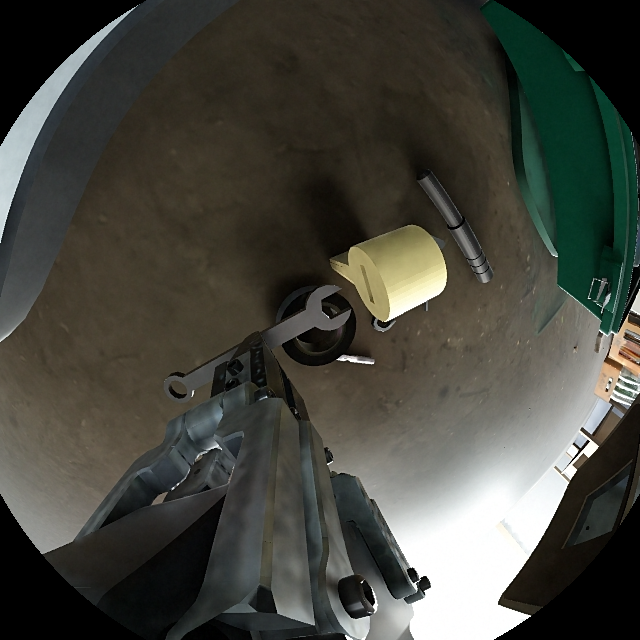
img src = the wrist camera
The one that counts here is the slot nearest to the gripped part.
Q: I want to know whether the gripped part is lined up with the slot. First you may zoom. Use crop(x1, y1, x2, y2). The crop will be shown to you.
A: crop(250, 200, 420, 370)
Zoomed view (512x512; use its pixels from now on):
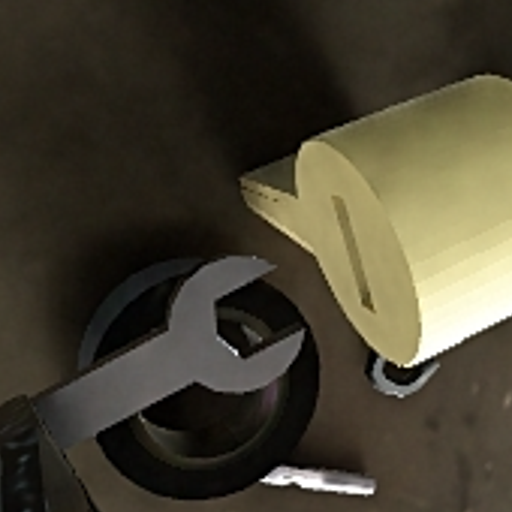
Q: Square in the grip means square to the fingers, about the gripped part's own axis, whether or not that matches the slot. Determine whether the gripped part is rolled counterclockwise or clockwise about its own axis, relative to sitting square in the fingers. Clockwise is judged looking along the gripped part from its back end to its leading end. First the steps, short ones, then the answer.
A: Across its leading end, its midline runs from [268, 255] to [305, 334]
Square in the fingers, that would run from [271, 256] to [303, 331]
So it's rolled about 10° counterclockwise
Final answer: counterclockwise
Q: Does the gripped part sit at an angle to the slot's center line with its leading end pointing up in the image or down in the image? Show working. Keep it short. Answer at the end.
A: Leading end at [287, 295]
30 mm back along its center line: [121, 383]
If it were straight, that would be at [116, 374]
The difference has a component of 10.9 px down in the image
At about 6.36 px/mm, that's 10.9 / 6.36 = 1.7 mm
Its back end leans asin(1.7 / 30) = 3° that way, so its leading end points up in the image
Final answer: up
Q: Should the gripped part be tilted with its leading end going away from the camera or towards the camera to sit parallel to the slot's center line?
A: away
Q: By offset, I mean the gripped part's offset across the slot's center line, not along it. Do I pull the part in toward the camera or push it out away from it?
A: Push it out away from the camera, 8.5 mm.
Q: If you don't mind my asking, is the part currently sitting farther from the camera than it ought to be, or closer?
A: closer
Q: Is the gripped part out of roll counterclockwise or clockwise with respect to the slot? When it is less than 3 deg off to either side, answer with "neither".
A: counterclockwise
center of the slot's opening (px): [353, 254]
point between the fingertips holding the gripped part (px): [24, 424]
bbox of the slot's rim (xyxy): [330, 193, 375, 314]
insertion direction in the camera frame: [0.90, -0.42, 0.11]
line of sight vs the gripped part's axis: 81 deg
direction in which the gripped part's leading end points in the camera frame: [0.88, -0.47, 0.03]
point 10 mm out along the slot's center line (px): [304, 277]
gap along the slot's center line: 16.1 mm
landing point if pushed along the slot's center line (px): [373, 256]
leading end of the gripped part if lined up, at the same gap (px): [273, 291]
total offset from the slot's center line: 8.6 mm
